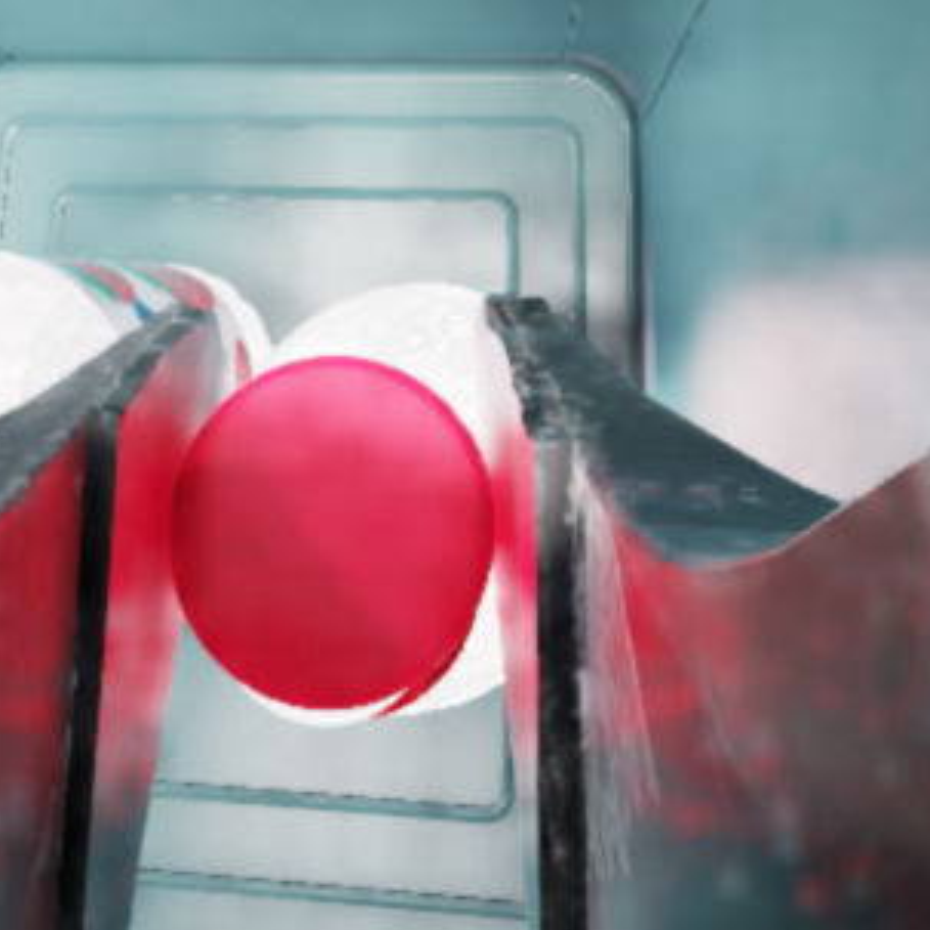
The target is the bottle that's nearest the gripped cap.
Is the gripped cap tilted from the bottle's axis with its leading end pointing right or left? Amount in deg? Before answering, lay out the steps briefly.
Leading end at (342, 515)
10 mm back along its center line: (332, 523)
If it were straight, that would be at (323, 534)
The difference has a component of 9.0 px right
At about 10.3 px/mm, that's 9.0 / 10.3 = 0.9 mm
Its rear end leans asin(0.9 / 10) = 5° that way, so its leading end points left
Answer: 5° left
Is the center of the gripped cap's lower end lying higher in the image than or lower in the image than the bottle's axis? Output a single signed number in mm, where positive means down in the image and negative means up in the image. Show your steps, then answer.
Leading end at (342, 515), bottle at (323, 598)
Gap along the axis ≈ 3.2 mm
Pushed straight on, it lands at (347, 510)
Its miss has a component of 88.2 px up in the image
Scale that way ≈ 10.17 px/mm
Offset = 88.2 / 10.17 = 8.7 mm
Answer: -8.7
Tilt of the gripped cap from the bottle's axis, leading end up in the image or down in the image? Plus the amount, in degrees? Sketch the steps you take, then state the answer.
Leading end at (342, 515)
10 mm back along its center line: (332, 523)
If it were straight, that would be at (323, 534)
The difference has a component of 10.8 px up in the image
At about 11.17 px/mm, that's 10.8 / 11.17 = 1.0 mm
Its rear end leans asin(1.0 / 10) = 6° that way, so its leading end points down in the image
Answer: 6° down
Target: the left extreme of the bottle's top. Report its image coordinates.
(207, 594)
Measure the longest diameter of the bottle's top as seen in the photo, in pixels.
256
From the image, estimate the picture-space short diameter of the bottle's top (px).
230
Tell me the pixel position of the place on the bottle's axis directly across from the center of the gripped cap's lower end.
(317, 605)
